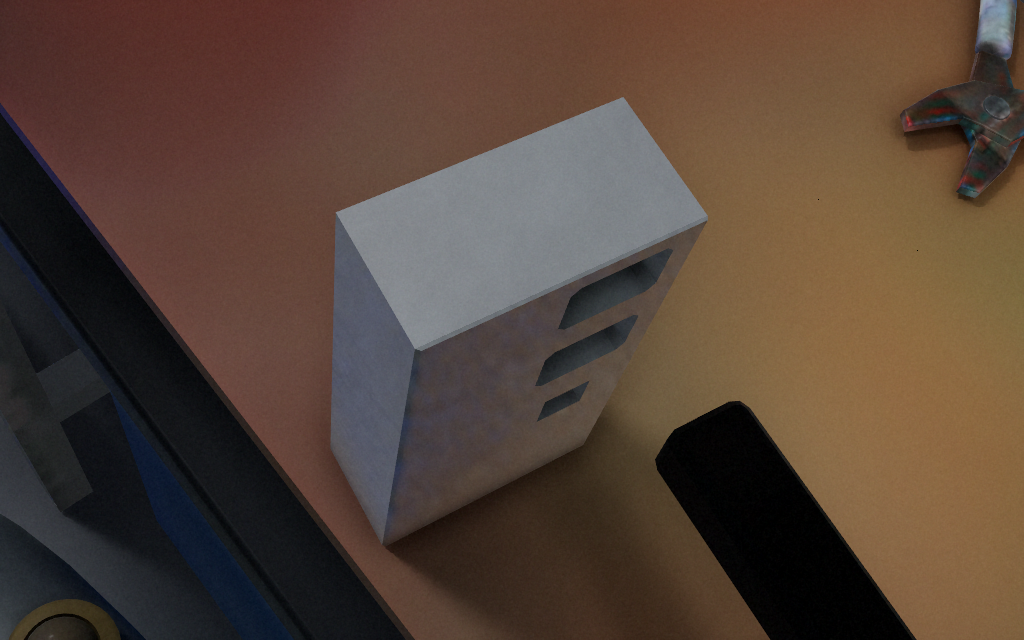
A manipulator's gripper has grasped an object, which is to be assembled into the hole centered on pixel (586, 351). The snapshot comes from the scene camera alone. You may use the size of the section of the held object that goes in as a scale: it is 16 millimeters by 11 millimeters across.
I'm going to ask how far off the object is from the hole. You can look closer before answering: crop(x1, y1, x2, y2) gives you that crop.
crop(420, 90, 970, 640)
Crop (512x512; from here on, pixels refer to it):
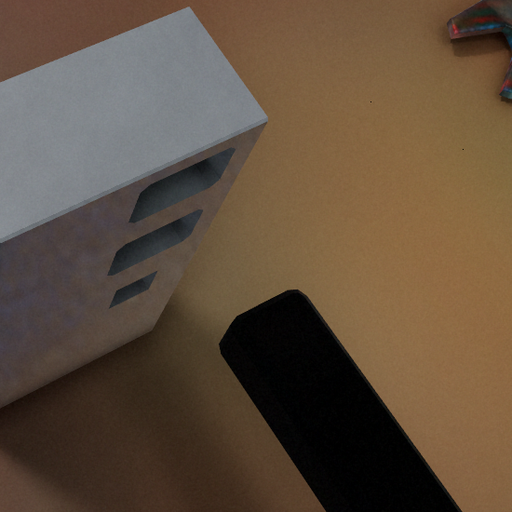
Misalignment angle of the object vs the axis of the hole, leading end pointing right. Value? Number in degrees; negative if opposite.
-1
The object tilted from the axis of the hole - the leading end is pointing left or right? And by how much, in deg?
1° left
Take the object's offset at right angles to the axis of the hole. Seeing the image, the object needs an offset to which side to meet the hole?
The left
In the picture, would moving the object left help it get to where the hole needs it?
Yes
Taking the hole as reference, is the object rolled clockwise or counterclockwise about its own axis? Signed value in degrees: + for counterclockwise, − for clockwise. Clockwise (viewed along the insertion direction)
-2
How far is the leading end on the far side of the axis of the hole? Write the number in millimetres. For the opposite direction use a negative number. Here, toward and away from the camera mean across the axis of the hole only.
-8
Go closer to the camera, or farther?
Farther.
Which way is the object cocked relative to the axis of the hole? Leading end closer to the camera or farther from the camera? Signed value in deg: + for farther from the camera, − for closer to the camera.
3
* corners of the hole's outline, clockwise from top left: (118, 247), (205, 205), (188, 238), (105, 278)
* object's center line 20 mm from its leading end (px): (322, 409)
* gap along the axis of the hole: 23 mm
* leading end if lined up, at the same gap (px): (220, 345)
